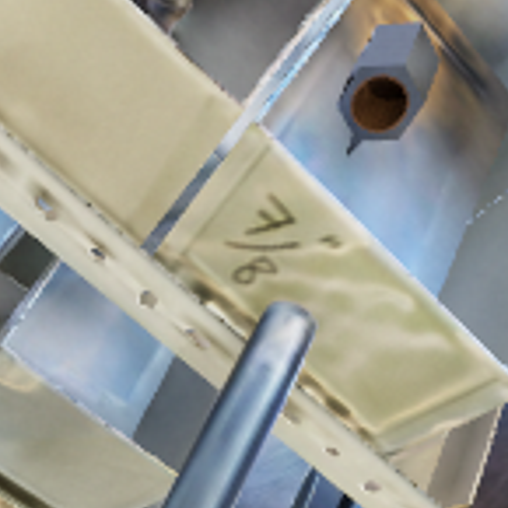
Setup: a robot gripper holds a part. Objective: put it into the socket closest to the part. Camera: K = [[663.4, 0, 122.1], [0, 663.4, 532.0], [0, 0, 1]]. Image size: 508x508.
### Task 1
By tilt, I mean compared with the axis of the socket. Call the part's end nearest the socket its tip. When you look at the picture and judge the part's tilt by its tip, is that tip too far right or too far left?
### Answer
The tip is too far right.
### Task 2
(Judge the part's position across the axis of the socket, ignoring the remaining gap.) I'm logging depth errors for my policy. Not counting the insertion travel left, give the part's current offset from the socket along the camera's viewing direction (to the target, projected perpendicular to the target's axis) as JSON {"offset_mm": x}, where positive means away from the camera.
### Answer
{"offset_mm": -5.6}
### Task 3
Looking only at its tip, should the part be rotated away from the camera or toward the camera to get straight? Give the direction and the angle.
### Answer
Away from the camera, 8°
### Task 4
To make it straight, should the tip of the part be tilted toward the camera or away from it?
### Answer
The tip should be tilted 8° away from the camera.
